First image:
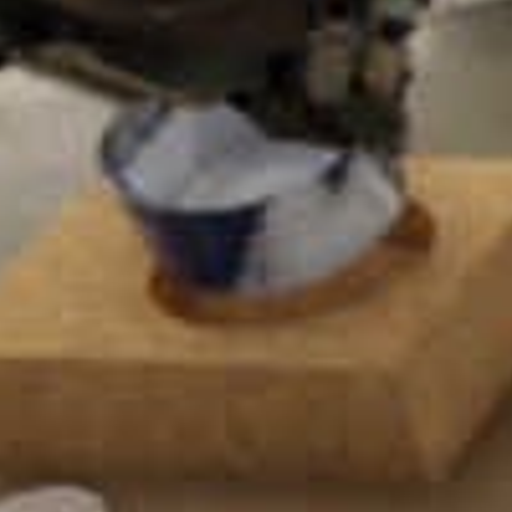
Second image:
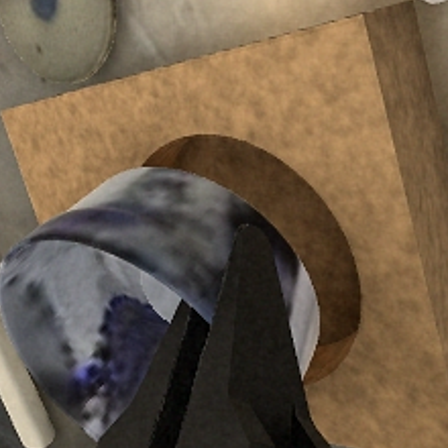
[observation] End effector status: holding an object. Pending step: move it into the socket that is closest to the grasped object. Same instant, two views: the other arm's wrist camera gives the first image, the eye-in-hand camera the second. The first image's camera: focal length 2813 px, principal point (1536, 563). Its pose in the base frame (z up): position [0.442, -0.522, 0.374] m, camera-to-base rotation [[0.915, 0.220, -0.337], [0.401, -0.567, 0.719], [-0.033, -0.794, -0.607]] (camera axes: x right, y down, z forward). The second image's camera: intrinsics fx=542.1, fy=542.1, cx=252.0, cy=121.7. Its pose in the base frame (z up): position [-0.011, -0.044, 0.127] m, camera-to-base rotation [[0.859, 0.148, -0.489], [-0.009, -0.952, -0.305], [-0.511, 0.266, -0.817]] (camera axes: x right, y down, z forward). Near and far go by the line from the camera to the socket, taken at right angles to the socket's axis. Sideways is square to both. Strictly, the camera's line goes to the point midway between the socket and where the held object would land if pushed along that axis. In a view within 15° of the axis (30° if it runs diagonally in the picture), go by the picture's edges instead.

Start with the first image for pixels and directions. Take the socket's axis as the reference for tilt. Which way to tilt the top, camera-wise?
Away from the camera.
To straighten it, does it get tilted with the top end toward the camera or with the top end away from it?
Top away
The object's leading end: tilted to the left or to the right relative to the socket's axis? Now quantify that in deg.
4.5° right
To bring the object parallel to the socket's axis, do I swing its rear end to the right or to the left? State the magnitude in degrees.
4.5° right
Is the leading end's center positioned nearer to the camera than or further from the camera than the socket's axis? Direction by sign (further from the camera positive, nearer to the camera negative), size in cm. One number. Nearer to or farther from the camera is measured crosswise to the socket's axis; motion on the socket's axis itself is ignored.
0.30
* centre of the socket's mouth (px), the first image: (293, 255)
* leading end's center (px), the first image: (281, 216)
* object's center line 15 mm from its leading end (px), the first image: (258, 167)
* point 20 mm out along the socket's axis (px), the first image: (268, 181)
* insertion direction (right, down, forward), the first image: [0.03, 0.79, 0.61]
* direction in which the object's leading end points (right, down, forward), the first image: [0.02, 0.67, 0.75]
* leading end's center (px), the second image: (198, 275)
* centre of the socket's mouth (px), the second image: (229, 266)
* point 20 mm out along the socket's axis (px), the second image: (176, 312)
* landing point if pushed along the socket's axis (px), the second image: (221, 256)
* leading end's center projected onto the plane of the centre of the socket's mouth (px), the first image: (292, 249)
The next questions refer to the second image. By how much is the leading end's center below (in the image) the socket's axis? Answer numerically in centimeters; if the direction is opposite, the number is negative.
-0.30
